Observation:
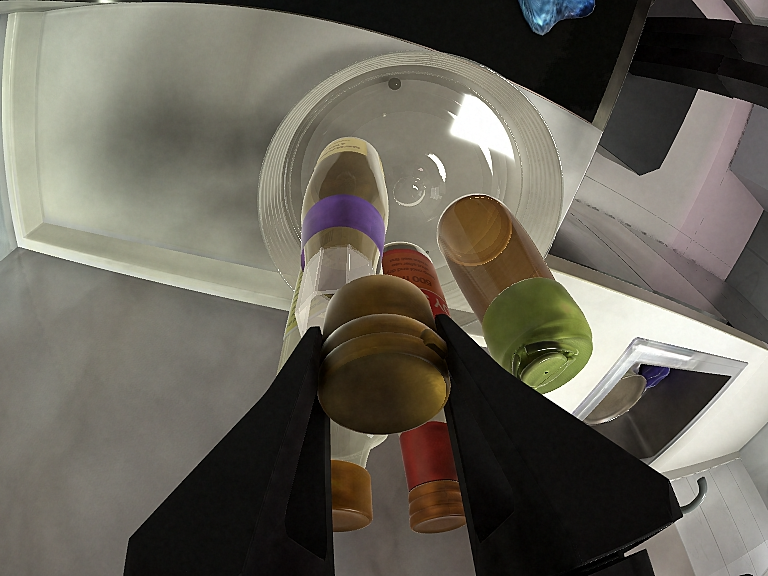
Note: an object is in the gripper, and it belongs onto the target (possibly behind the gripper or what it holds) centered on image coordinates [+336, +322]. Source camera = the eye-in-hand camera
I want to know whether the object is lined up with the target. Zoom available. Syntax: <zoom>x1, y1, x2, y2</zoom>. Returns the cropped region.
<zoom>230, 250, 550, 570</zoom>
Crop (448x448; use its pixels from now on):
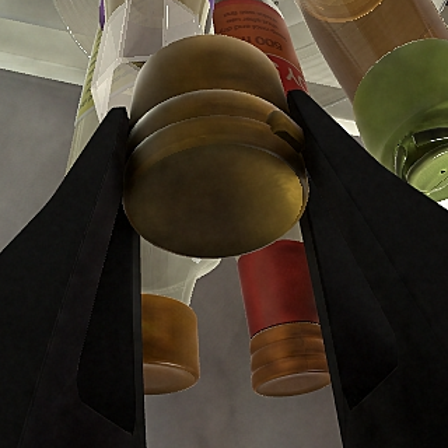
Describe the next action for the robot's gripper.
Tilt the object's back end 3 degrees away from the camera, pivoting on its leading end. Move the object 13.6 mm left and 4.3 mm away from the camera. Then guide it straight on.
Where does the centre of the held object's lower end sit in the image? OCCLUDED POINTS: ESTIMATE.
x=207, y=97
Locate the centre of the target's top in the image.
x=149, y=102
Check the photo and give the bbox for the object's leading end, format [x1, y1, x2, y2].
[133, 32, 281, 151]
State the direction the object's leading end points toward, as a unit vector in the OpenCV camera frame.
[-0.06, -0.53, 0.85]
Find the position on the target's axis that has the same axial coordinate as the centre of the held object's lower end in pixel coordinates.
x=148, y=111
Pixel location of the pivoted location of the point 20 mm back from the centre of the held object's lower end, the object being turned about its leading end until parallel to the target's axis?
x=212, y=161
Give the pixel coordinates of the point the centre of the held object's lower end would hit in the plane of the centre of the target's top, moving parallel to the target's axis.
x=207, y=87
